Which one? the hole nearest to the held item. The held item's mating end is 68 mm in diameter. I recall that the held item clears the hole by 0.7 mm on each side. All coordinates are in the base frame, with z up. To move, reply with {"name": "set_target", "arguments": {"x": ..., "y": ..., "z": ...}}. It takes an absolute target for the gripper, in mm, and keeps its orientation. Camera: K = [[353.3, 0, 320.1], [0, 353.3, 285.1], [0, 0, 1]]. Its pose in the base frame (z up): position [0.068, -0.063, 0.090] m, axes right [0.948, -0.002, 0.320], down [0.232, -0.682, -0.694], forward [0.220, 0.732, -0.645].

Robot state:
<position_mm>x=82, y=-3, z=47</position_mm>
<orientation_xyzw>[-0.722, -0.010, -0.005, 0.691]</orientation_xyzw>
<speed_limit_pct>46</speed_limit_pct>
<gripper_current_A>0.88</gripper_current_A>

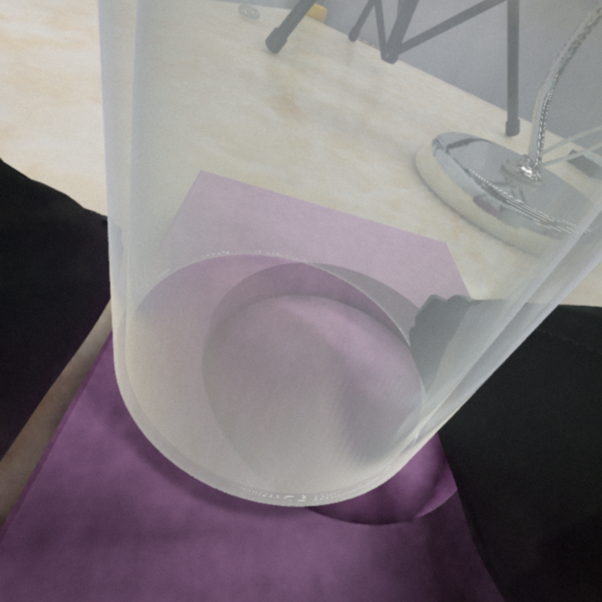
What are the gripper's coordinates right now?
x=82, y=-3, z=47
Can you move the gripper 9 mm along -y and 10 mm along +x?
{"name": "set_target", "arguments": {"x": 92, "y": -12, "z": 47}}
